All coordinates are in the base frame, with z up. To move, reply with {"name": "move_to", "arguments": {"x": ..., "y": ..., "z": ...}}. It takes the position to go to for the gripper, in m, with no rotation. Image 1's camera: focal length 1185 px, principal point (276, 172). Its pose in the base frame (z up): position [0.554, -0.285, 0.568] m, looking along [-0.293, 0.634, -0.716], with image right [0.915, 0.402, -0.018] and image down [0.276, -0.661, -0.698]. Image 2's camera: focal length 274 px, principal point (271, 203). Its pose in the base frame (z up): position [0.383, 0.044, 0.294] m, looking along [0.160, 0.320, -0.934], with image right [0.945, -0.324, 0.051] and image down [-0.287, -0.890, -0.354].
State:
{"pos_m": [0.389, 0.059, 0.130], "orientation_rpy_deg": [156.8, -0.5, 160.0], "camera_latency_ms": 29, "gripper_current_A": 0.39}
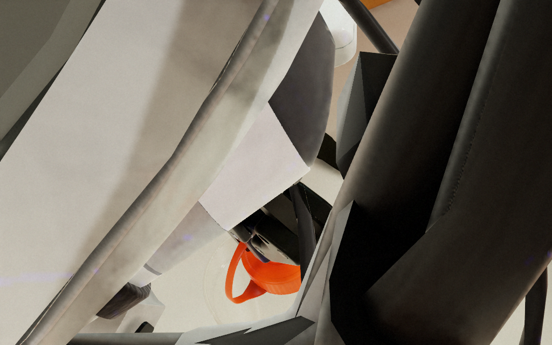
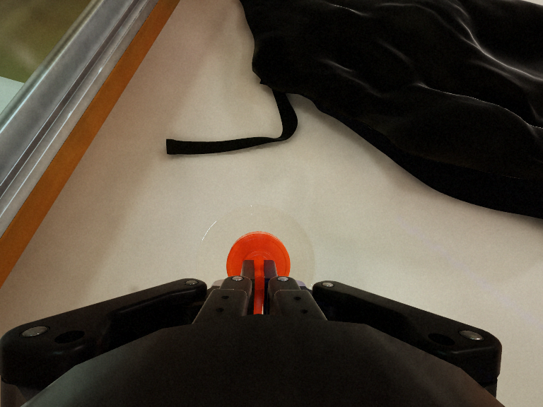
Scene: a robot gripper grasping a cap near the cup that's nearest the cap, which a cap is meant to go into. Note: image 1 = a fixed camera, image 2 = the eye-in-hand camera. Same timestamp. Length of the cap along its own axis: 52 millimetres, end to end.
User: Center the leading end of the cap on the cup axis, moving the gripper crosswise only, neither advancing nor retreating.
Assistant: {"name": "move_to", "arguments": {"x": 0.390, "y": 0.065, "z": 0.130}}
